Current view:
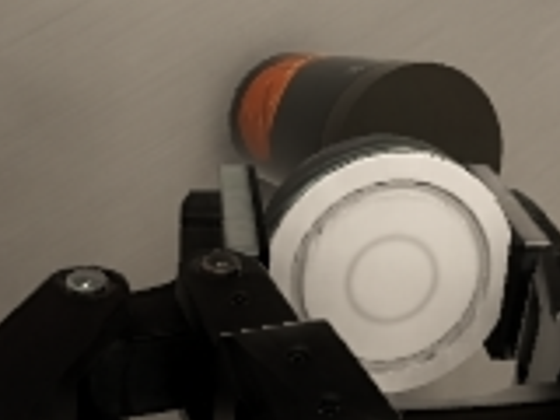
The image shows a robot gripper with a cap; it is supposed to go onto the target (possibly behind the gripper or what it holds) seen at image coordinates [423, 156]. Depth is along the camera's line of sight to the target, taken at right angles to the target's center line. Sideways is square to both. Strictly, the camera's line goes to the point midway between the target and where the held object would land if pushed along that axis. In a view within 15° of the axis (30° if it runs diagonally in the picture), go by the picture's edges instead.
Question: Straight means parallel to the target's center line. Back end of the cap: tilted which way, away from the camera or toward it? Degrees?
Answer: Toward the camera, 7°
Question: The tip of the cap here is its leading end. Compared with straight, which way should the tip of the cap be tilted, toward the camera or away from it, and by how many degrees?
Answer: Toward the camera, 7°
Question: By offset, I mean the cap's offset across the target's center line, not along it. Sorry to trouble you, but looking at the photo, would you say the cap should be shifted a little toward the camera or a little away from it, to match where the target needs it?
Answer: away
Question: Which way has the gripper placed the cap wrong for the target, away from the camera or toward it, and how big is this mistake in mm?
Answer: Toward the camera, 21 mm.
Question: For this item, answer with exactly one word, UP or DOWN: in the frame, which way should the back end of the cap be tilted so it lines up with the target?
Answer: UP
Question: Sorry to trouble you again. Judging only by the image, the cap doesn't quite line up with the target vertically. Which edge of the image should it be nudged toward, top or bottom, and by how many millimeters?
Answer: Top, 20 mm
